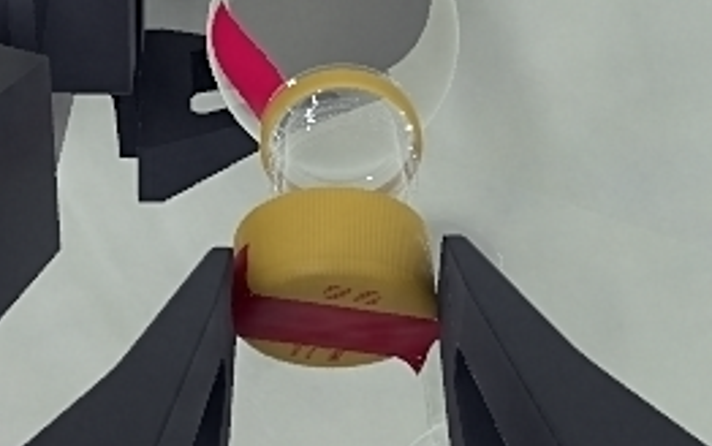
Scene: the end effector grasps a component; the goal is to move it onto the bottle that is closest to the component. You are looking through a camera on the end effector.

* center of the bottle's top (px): (344, 189)
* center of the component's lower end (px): (331, 245)
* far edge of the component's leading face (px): (335, 295)
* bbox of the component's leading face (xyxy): [233, 186, 429, 295]
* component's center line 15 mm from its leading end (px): (334, 340)
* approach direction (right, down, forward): [0.00, -0.47, 0.88]
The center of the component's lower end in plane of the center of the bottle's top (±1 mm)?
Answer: no
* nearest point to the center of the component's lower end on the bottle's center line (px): (349, 269)
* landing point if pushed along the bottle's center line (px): (329, 167)
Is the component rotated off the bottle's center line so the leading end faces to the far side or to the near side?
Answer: near side
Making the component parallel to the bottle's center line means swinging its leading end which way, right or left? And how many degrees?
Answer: left, 1°
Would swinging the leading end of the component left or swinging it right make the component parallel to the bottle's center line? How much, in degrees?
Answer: left, 1°
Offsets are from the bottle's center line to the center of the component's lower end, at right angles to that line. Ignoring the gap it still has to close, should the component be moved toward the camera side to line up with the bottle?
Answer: No
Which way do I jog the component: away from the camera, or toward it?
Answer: away
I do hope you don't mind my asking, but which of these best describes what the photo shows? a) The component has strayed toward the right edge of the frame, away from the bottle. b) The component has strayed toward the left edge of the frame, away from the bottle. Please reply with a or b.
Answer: b
